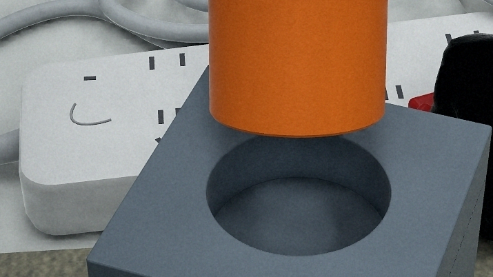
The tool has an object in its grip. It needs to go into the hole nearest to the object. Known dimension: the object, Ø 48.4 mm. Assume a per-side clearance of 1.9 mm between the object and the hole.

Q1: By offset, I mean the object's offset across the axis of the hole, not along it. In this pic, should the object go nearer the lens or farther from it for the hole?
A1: Nearer
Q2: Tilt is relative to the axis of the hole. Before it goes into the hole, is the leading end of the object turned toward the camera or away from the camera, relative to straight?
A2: toward
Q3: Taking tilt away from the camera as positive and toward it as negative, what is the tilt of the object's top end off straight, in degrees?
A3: +23°
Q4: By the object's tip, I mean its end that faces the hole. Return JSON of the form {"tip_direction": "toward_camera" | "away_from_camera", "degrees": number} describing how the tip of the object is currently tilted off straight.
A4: {"tip_direction": "toward_camera", "degrees": 23}
